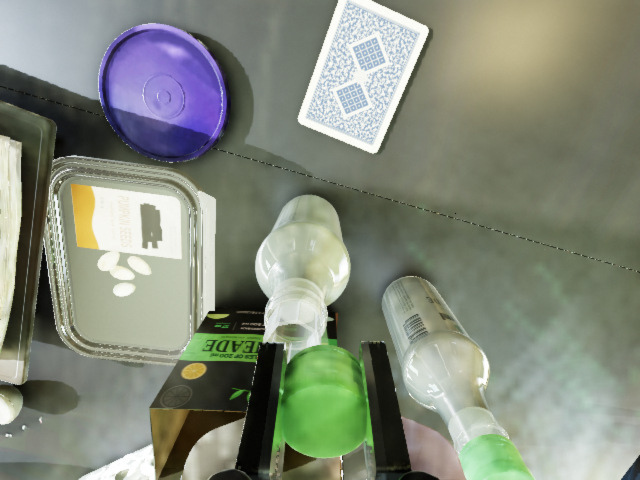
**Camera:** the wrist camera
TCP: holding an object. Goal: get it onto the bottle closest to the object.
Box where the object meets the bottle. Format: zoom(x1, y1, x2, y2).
zoom(220, 260, 440, 480)
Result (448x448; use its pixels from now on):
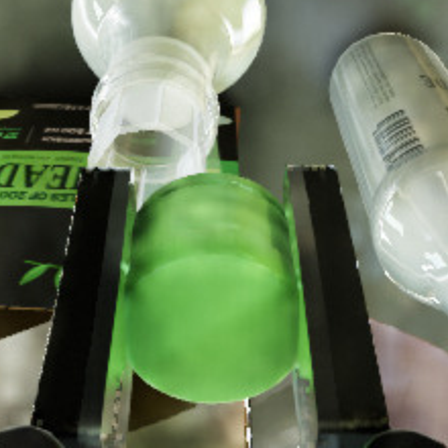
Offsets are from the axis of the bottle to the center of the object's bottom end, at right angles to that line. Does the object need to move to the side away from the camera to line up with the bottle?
No
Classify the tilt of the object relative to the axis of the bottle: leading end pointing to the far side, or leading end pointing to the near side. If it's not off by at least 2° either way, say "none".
none
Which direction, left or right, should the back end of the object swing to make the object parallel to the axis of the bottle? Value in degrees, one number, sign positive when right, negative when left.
0.0
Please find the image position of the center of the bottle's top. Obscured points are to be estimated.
(147, 172)
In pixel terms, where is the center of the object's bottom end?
(211, 241)
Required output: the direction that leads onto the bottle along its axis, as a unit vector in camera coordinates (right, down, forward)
[0.01, -0.31, 0.95]
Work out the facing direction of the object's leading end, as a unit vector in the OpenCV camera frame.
[0.01, -0.31, 0.95]
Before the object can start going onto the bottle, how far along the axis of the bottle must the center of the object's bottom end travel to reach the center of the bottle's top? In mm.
12.7 mm
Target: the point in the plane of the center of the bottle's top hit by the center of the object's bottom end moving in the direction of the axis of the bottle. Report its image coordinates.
(211, 189)
